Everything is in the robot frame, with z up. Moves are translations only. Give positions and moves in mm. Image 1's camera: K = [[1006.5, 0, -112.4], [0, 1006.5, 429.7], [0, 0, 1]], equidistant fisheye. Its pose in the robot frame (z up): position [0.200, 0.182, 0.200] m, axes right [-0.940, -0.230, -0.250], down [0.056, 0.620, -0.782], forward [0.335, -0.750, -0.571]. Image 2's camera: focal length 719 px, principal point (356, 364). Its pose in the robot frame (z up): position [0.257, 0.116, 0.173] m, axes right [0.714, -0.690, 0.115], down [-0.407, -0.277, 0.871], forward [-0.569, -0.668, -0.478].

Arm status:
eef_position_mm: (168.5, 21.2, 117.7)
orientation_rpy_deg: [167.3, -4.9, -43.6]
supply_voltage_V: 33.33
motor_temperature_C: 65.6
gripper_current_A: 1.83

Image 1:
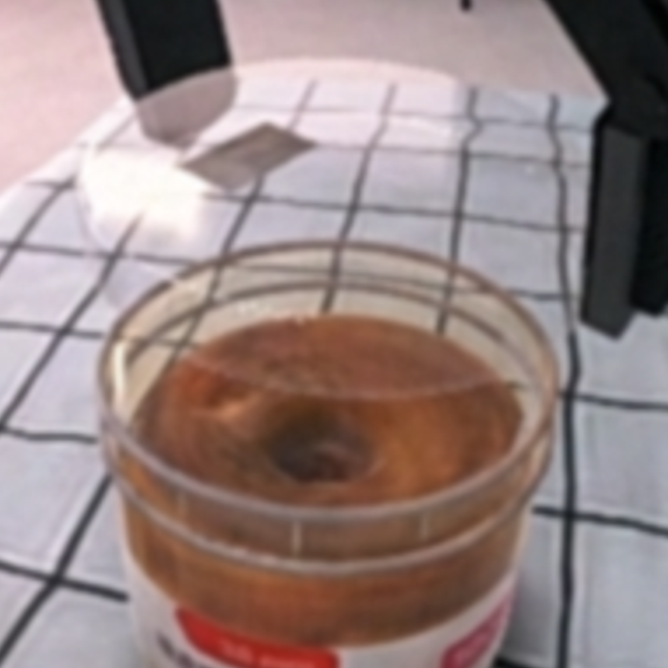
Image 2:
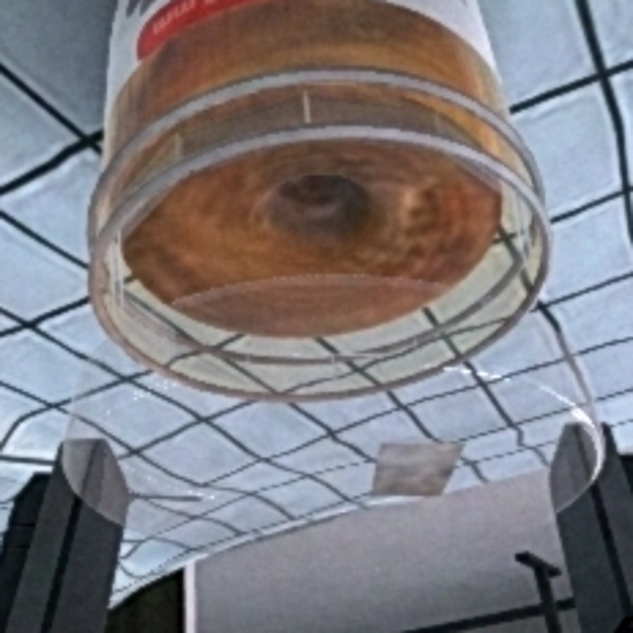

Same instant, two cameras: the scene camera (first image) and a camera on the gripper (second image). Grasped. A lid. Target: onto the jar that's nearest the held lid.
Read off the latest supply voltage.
33.33 V

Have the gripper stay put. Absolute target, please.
(168.5, 21.2, 117.7)
